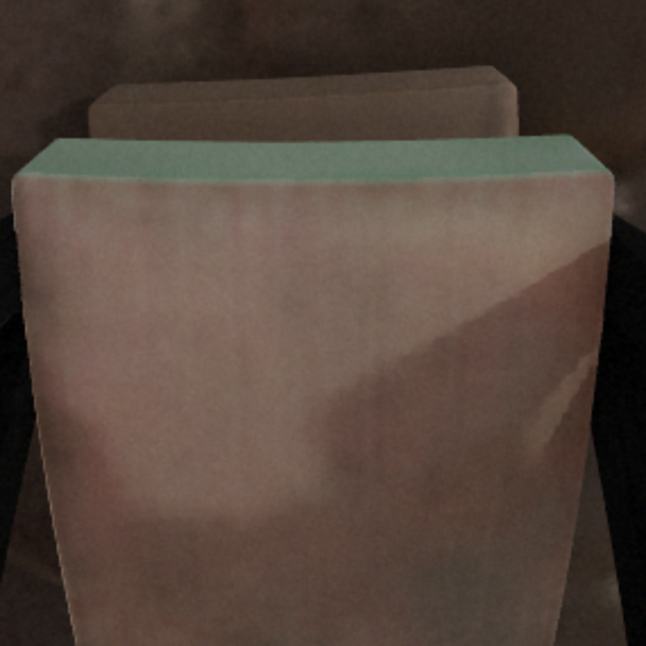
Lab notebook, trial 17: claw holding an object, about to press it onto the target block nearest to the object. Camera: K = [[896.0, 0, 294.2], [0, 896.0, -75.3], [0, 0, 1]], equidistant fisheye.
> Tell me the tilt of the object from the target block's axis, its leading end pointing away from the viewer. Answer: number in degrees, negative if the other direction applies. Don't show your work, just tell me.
-1
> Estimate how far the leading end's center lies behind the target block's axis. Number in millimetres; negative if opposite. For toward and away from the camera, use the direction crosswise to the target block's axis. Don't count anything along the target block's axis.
0.7
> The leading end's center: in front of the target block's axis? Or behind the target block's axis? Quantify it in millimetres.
Behind, 0.7 mm
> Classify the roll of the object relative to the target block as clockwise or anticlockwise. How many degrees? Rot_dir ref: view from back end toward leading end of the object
Clockwise, 3°
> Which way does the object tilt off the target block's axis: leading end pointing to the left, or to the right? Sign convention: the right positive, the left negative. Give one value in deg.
0
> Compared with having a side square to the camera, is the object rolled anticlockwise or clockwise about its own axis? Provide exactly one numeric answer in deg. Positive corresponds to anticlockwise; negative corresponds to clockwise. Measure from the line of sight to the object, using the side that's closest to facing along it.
1
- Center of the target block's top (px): (313, 333)
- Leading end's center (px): (314, 416)
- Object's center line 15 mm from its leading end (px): (313, 476)
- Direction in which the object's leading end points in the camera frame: [0.03, -0.02, 1.00]
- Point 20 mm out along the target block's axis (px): (312, 391)
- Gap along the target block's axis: 26.2 mm
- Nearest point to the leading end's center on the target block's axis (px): (311, 412)
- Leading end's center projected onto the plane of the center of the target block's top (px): (316, 337)
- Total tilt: 1°
